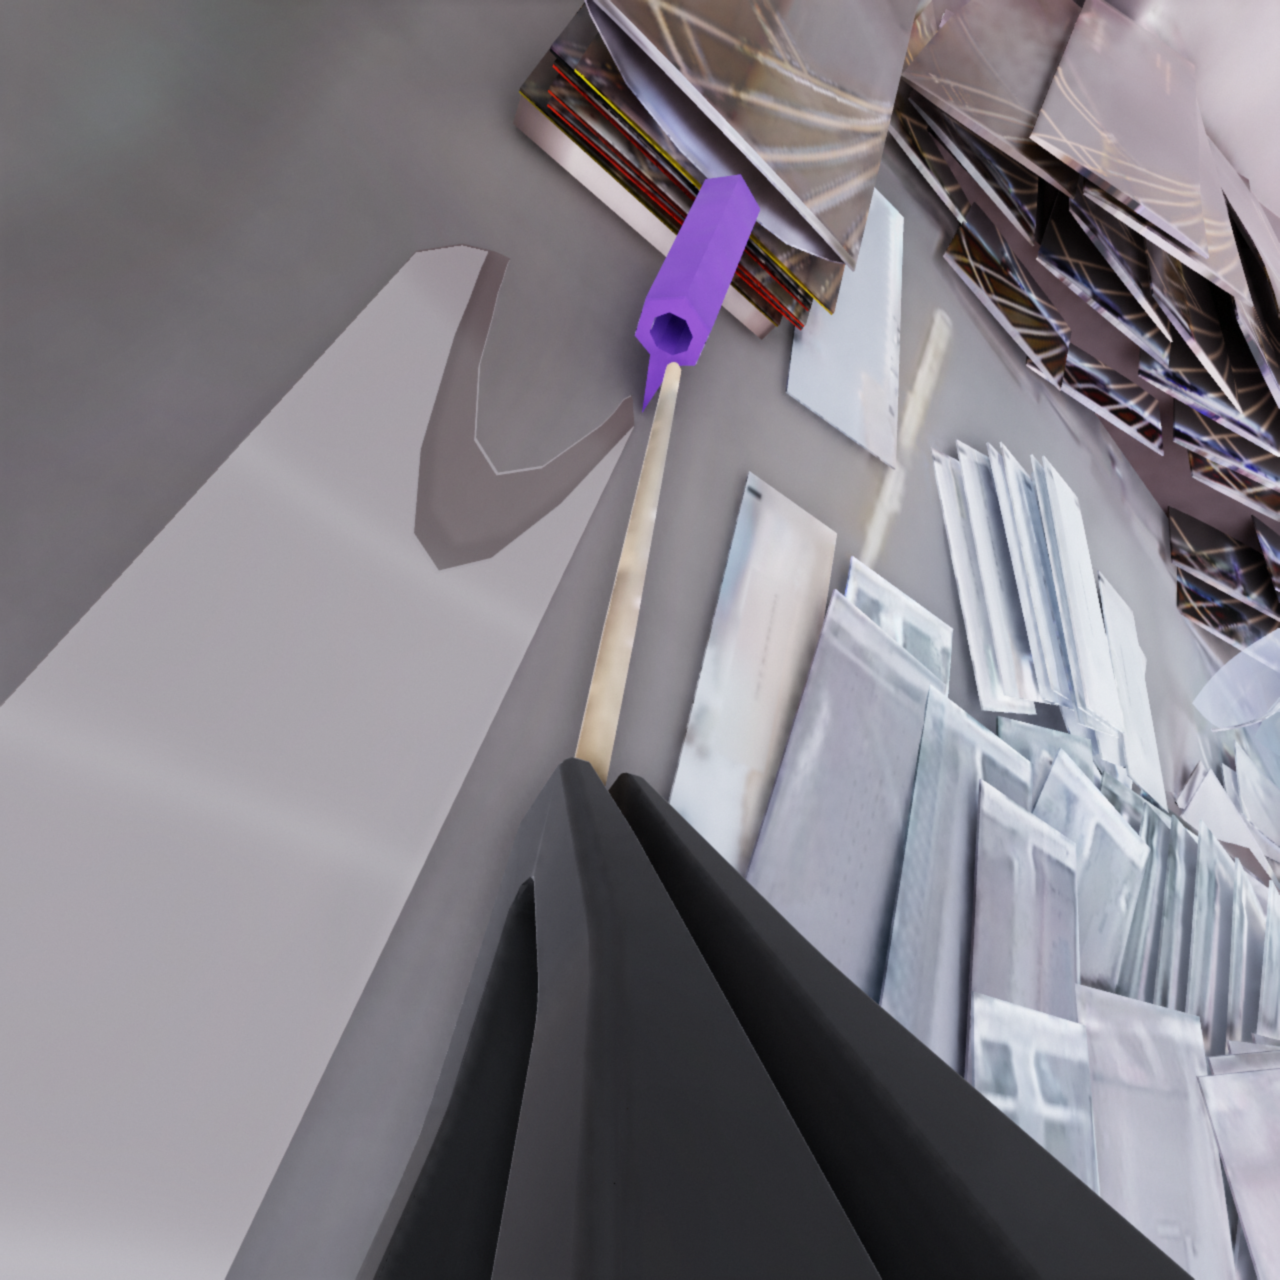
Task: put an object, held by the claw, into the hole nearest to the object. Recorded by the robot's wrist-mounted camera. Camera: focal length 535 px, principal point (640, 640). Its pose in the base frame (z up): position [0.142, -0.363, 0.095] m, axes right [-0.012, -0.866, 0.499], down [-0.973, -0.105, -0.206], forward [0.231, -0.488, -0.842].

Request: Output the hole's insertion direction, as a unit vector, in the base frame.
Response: [0.93, -0.37, 0.00]
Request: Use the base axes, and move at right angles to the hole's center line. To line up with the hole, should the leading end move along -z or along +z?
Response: +z
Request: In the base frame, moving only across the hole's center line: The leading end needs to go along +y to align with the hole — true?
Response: Yes
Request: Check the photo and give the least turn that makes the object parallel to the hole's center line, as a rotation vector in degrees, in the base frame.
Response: [-2, -4, -7]
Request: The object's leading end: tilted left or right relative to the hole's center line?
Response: Left
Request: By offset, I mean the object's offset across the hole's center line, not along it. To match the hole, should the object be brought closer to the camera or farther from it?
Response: Closer
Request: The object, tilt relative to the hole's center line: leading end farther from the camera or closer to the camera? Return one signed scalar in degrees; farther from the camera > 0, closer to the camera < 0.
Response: +2.7
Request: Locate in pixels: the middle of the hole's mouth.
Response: (671, 334)
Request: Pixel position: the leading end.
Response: (674, 366)
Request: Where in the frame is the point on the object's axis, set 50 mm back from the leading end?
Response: (630, 574)
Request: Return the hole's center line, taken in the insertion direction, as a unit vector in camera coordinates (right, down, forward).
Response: [0.31, -0.86, 0.40]
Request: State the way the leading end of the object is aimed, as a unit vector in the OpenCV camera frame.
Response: [0.17, -0.90, 0.41]
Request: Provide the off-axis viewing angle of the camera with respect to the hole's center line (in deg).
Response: 38.1°
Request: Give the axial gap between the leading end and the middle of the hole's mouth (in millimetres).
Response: 3 mm
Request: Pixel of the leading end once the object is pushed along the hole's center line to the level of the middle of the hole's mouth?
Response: (677, 357)
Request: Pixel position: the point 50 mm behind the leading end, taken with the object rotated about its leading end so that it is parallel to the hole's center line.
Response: (588, 565)
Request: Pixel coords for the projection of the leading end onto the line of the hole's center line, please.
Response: (667, 343)
